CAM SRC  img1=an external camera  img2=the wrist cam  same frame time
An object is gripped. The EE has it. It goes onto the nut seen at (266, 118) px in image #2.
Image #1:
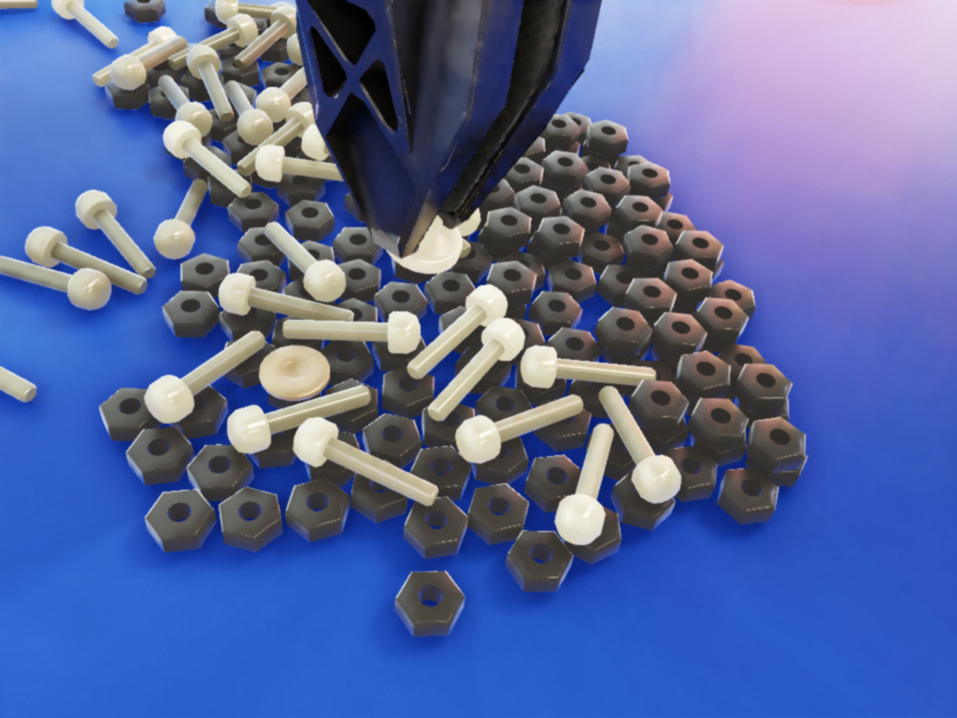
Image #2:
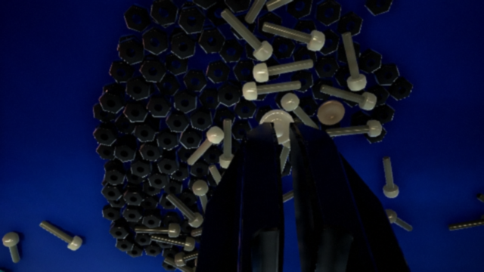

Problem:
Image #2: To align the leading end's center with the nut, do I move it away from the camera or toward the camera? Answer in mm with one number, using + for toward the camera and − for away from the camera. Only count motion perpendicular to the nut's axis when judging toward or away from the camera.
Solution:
-5
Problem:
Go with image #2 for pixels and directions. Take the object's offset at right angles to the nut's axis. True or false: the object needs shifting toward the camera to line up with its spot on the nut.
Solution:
False
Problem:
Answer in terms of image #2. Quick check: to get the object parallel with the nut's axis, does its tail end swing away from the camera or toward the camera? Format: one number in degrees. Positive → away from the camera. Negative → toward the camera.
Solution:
13
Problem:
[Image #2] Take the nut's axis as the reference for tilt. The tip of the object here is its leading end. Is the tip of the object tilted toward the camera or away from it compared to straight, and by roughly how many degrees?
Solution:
Away from the camera, 13°
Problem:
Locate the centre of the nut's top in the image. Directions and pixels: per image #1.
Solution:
(401, 296)
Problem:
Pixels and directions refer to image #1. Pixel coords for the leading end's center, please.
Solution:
(421, 243)
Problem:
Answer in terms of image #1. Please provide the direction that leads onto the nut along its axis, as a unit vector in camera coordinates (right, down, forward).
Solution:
[-0.10, 0.69, 0.72]
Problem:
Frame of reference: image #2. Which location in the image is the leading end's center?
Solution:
(276, 126)
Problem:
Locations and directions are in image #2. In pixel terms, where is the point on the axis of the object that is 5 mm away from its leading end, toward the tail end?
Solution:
(277, 131)
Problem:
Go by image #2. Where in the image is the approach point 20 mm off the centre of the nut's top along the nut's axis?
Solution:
(272, 147)
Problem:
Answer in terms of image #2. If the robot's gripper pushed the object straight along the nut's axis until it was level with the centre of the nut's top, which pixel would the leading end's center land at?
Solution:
(271, 105)
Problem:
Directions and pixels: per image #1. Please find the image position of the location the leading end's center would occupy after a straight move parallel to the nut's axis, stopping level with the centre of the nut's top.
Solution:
(415, 318)
